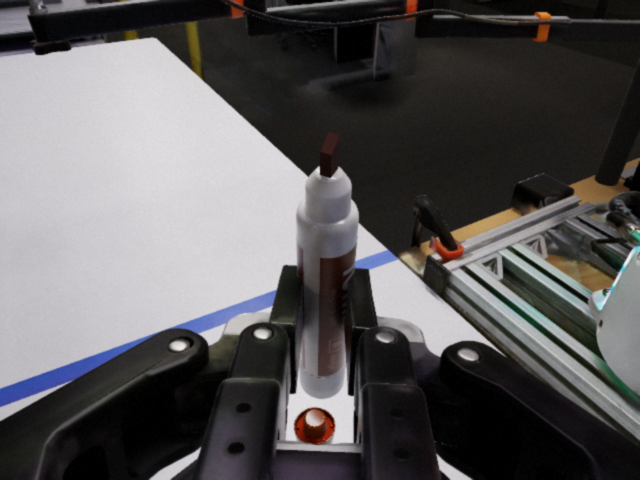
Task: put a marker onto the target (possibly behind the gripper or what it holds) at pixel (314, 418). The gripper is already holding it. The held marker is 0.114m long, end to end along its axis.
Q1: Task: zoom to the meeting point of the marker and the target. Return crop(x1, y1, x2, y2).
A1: crop(220, 280, 420, 480)
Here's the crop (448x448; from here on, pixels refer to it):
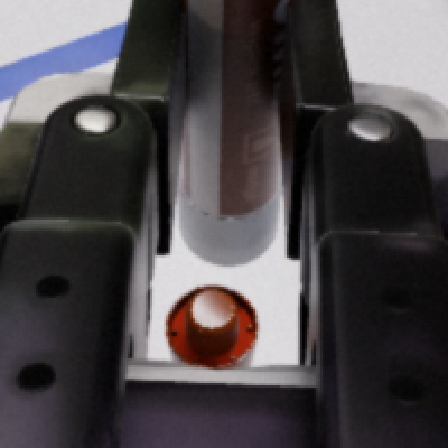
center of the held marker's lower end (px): x=228, y=220
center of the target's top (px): x=211, y=309
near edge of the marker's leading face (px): x=228, y=267
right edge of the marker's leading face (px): x=278, y=220
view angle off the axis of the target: 33°
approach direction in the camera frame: [0.00, 0.80, 0.60]
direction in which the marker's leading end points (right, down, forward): [-0.01, 0.70, 0.71]
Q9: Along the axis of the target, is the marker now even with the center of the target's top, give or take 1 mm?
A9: no
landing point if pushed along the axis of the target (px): x=227, y=319
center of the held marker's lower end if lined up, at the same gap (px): x=211, y=211
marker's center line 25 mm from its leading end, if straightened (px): x=228, y=125
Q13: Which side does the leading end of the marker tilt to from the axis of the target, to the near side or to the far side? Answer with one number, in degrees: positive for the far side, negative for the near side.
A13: 9
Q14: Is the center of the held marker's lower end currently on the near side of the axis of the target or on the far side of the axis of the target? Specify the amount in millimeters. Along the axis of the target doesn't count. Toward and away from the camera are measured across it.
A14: 2 mm to the near side
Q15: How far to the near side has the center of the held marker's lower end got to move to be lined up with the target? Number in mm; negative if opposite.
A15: -2
